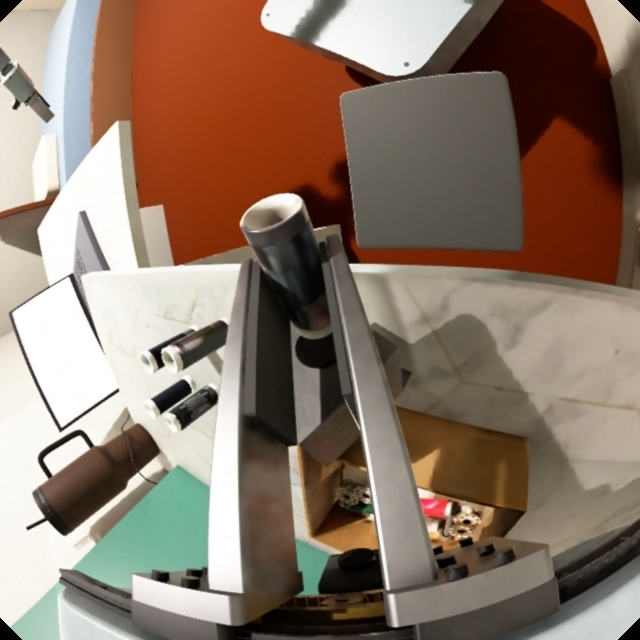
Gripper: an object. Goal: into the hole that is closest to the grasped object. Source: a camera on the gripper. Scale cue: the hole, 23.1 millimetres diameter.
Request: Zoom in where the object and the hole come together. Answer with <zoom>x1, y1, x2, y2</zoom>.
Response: <zoom>220, 160, 450, 390</zoom>
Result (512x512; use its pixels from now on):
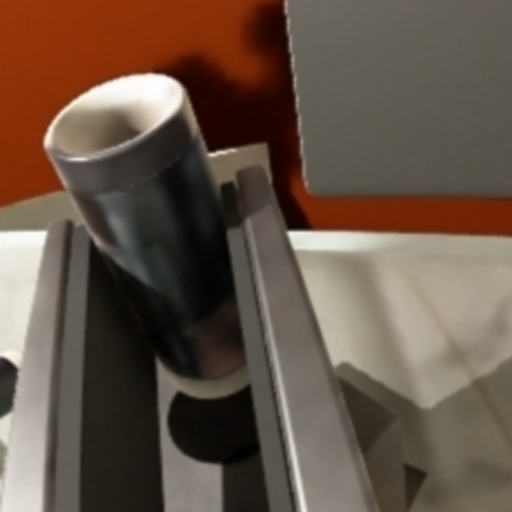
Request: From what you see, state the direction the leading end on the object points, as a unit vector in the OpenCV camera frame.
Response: [0.25, 0.59, 0.77]
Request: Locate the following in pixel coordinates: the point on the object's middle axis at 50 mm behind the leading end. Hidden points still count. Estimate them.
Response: (117, 123)
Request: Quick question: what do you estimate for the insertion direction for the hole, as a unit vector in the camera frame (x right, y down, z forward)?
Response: [0.26, 0.61, 0.75]
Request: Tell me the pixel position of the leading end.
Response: (217, 354)
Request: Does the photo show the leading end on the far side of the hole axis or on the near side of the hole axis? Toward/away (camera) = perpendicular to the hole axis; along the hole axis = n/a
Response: Far side
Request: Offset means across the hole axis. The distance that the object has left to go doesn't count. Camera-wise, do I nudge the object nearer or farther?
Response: nearer
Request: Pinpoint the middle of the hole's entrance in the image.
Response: (226, 409)
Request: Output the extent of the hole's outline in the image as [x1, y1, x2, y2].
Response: [166, 360, 287, 464]
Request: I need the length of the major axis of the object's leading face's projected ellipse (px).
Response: 108 px
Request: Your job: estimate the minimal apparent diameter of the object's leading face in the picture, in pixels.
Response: 82 px
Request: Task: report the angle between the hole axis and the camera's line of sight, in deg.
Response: 37°
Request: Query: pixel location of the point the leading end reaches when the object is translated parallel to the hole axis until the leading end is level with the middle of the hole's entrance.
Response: (230, 384)
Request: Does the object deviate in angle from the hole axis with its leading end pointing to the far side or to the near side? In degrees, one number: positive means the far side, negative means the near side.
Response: 2
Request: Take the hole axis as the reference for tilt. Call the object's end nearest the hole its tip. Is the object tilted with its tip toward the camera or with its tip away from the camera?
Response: It's tilted 2° with its tip away from the camera.
